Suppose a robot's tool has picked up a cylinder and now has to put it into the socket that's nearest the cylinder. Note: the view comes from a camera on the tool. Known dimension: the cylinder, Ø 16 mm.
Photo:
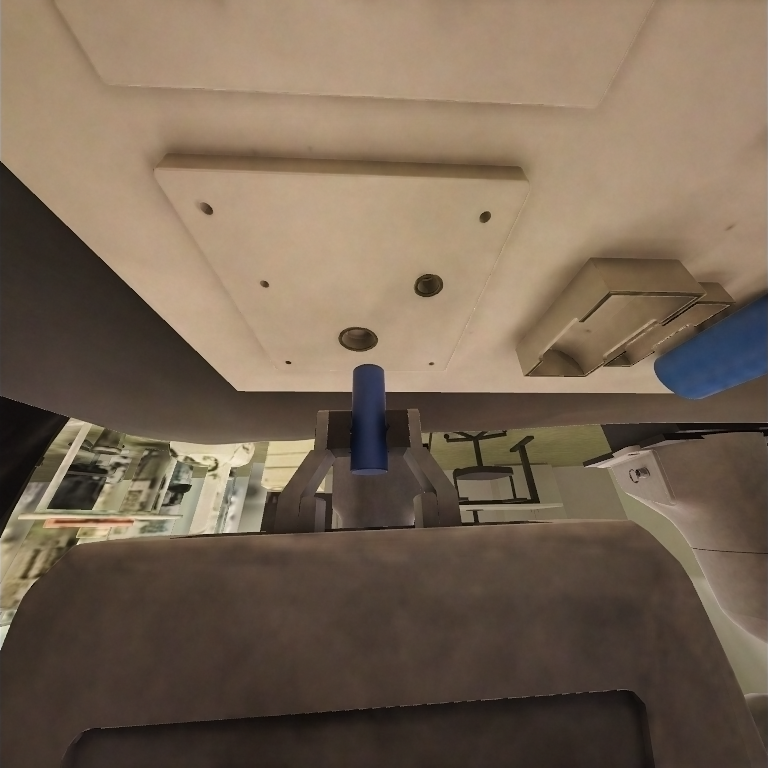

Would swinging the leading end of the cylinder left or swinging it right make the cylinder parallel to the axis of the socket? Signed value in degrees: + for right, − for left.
1.4

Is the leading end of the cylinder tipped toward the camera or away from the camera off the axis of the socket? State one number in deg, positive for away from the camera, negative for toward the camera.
0.0

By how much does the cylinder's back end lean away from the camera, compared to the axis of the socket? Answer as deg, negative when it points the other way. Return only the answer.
0.0

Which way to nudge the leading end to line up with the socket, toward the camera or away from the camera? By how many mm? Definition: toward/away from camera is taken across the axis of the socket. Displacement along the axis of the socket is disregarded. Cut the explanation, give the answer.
away, 2 mm

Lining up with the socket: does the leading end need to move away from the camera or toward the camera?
away

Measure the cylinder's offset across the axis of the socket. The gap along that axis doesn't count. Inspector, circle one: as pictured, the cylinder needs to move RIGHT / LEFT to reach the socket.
Left
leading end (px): (368, 371)
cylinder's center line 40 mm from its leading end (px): (369, 450)
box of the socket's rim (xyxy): [342, 329, 374, 349]
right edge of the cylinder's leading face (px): (384, 371)
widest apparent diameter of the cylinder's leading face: 32 px
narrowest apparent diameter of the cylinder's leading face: 16 px
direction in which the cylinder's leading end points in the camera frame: [-0.04, -0.88, 0.47]
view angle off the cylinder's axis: 59.2°
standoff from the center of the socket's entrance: 21 mm
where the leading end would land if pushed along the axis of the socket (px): (369, 338)
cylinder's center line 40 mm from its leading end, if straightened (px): (367, 450)
